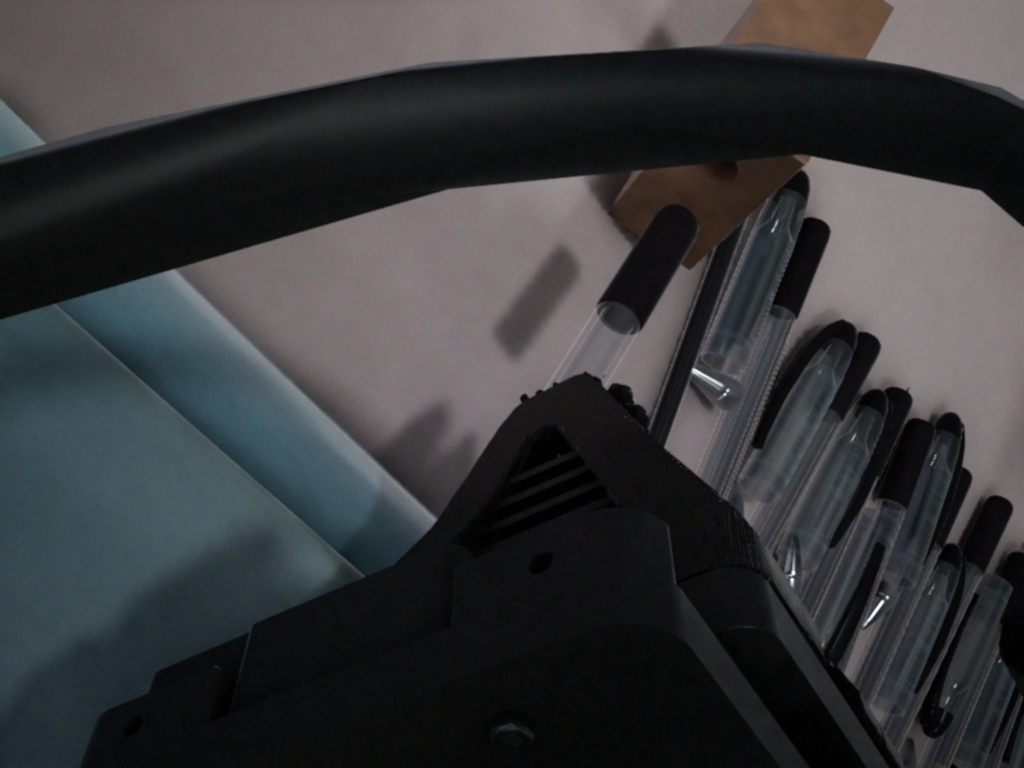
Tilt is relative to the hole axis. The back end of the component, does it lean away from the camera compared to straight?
No
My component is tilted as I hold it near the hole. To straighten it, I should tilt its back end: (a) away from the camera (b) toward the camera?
a
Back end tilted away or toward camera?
toward
